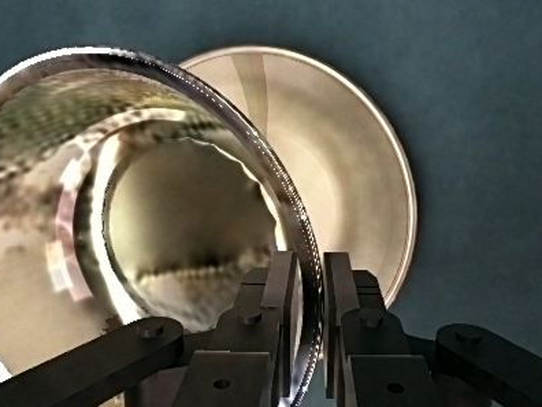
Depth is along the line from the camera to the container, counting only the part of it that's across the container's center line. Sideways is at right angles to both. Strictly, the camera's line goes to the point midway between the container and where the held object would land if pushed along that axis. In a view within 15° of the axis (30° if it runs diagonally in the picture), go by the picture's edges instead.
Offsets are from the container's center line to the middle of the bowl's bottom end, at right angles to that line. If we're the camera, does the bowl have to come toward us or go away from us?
toward us
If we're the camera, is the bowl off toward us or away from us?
away from us
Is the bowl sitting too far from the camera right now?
Yes
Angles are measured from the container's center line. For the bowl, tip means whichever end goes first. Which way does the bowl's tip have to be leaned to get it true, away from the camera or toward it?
Away
